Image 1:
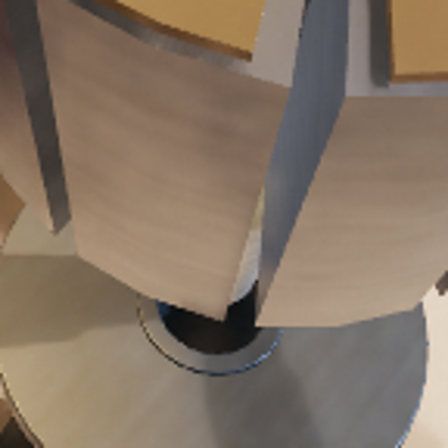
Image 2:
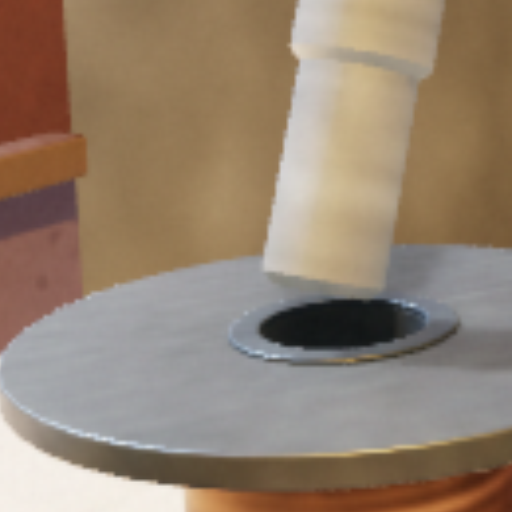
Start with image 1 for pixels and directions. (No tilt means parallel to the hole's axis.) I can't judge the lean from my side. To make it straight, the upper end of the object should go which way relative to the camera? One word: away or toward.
away

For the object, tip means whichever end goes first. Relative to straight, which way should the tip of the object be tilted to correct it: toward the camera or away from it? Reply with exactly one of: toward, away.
toward

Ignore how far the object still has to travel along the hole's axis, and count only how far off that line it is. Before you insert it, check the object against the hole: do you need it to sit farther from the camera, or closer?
Closer

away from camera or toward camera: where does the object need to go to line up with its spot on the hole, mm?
toward camera, 3.0 mm

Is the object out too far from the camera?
Yes
